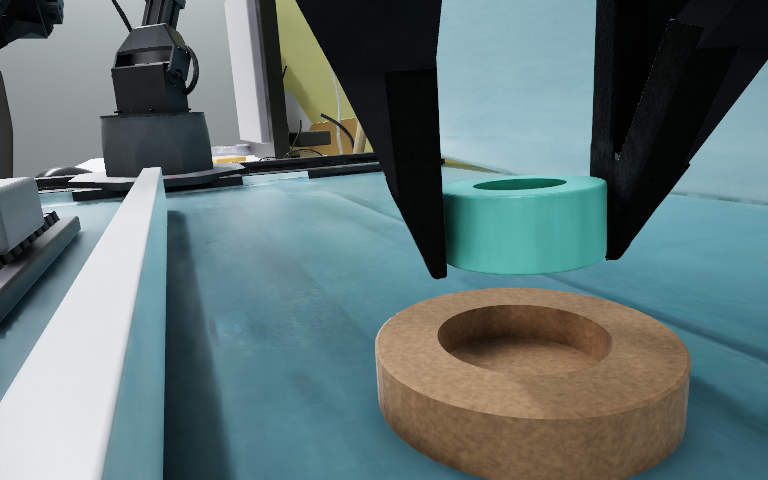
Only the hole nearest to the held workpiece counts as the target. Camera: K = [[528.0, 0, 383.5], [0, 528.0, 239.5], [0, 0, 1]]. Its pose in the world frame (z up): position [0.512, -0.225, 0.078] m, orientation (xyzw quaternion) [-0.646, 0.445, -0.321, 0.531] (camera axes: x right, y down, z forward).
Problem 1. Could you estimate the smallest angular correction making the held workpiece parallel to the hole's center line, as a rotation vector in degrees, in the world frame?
[2, -1, 0]
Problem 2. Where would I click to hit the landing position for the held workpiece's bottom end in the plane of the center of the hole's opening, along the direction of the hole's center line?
(520, 330)
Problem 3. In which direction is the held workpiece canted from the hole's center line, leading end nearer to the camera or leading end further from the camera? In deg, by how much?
1° nearer
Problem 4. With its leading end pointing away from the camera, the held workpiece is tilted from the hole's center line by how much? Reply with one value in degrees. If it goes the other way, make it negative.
-1
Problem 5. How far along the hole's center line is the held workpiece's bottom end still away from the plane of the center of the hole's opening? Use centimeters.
2.2 cm
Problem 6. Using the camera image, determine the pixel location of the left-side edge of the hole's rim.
(438, 330)
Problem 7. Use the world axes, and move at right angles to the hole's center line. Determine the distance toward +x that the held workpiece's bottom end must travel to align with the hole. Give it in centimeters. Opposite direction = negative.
-0.2
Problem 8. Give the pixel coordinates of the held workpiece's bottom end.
(520, 253)
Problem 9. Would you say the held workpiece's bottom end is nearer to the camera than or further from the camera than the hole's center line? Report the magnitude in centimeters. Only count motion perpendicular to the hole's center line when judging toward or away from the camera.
0.2 cm further
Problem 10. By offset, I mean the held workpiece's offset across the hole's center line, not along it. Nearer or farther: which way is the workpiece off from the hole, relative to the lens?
Farther
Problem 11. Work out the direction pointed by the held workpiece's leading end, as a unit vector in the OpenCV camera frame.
[0.08, 0.97, 0.21]
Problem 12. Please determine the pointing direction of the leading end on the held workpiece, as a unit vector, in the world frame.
[-0.01, -0.03, -1.00]
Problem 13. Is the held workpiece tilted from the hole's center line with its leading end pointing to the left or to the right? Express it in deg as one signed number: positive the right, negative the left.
1
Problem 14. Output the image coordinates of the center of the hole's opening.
(521, 334)
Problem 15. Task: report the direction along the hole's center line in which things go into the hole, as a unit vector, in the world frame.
[0.00, 0.00, -1.00]
